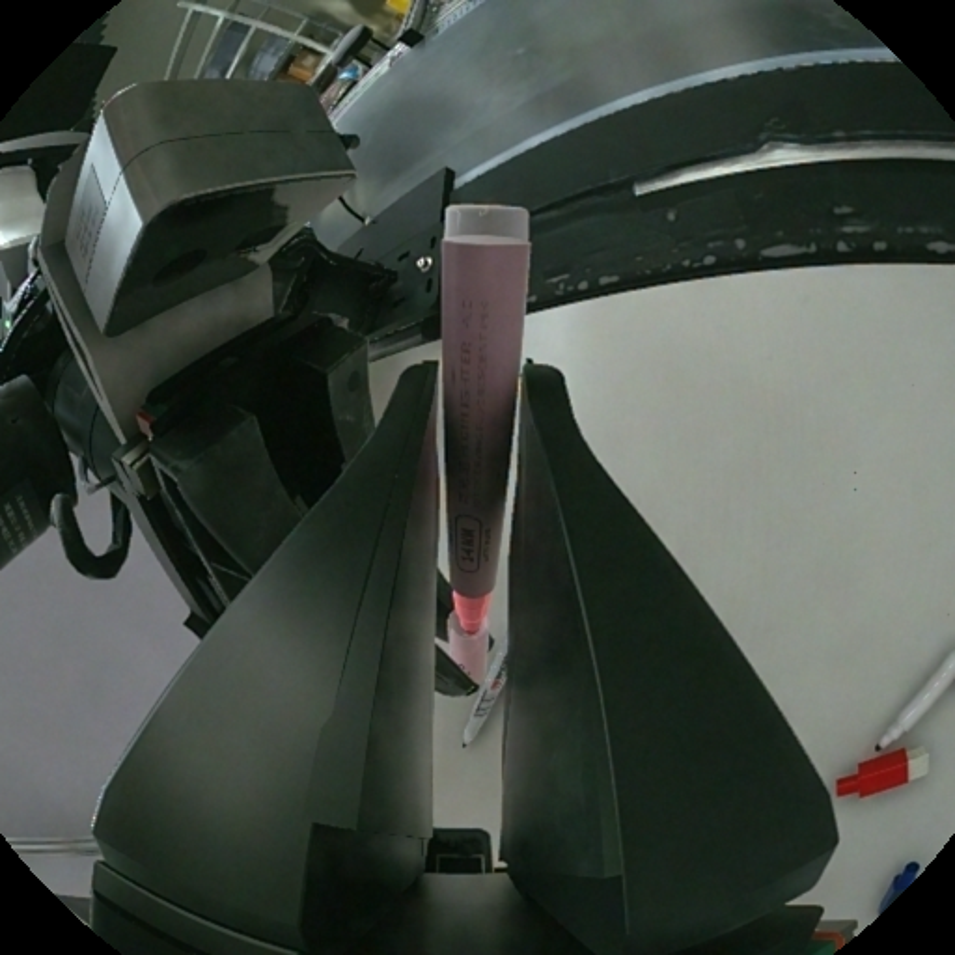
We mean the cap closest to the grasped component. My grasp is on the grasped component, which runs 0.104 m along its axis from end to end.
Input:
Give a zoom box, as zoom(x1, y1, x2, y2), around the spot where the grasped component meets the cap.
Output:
zoom(370, 530, 560, 720)
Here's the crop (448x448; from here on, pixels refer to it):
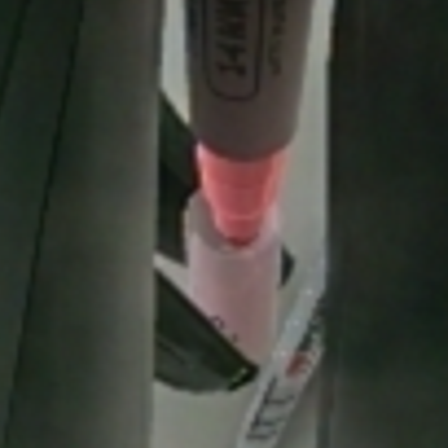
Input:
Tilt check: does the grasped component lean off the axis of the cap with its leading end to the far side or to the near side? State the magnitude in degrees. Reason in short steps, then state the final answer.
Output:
If it were straight, the grasped component would be seen about 27° from end-on
It's seen about 29° from end-on
Its back end leans 29 - 27 = 2° to the far side, so its leading end points to the near side
So: 2° to the near side
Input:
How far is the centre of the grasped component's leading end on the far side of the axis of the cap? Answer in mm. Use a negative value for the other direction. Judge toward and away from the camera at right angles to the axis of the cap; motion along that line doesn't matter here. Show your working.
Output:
Leading end at (237, 244), cap at (234, 217)
Gap along the axis ≈ 3.2 mm
Pushed straight in, it lands at (237, 255)
Its miss has a component of 38.5 px to the near side
Scale that way ≈ 6.83 px/mm
Offset = 38.5 / 6.83 = 5.6 mm
So: -5.6
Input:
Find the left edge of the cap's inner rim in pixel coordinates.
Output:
(192, 216)
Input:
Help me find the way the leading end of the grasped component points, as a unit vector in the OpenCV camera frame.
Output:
[-0.03, 0.77, 0.64]
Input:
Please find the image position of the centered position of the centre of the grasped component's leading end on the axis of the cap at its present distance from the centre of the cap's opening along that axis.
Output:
(234, 204)
